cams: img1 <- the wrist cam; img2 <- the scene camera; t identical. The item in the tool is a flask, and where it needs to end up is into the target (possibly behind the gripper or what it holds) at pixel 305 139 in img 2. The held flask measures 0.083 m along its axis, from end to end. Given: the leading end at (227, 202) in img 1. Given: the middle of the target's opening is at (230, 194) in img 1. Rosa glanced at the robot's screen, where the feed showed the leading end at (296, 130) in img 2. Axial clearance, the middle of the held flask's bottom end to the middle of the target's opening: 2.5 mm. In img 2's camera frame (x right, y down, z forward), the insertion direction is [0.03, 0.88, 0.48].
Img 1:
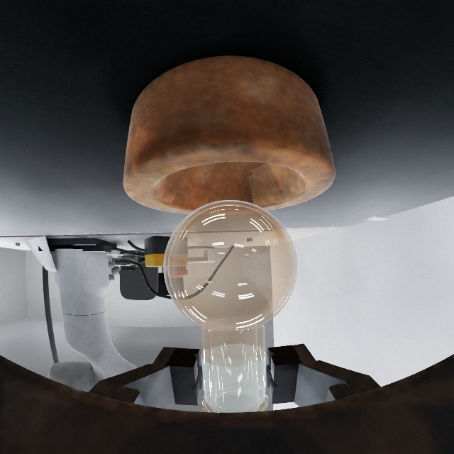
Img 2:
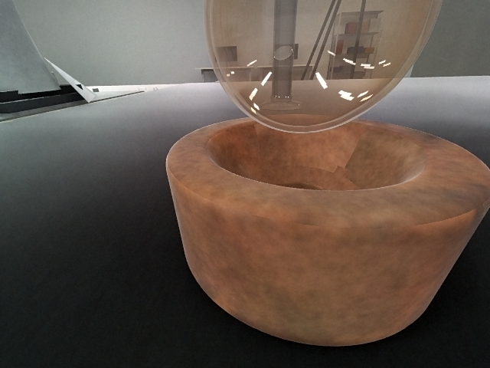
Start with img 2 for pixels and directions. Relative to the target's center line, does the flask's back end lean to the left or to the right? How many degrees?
1 degree right

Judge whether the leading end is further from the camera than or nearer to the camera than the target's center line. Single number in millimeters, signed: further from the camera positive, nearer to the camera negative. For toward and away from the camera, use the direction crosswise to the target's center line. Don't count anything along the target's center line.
0.1

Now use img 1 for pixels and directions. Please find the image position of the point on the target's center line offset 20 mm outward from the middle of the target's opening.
(233, 248)

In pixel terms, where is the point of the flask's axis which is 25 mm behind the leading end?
(230, 268)

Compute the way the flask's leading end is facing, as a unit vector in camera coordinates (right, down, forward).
[-0.03, -0.99, 0.17]

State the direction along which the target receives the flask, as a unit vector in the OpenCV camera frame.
[-0.05, -0.99, 0.15]

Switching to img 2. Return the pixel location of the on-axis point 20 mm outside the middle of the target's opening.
(313, 59)

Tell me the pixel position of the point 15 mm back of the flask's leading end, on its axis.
(302, 71)

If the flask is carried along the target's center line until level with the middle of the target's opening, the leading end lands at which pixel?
(296, 138)

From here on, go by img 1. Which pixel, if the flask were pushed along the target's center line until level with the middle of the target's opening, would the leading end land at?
(227, 196)

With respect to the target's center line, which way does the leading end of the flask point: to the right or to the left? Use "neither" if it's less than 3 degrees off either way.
neither
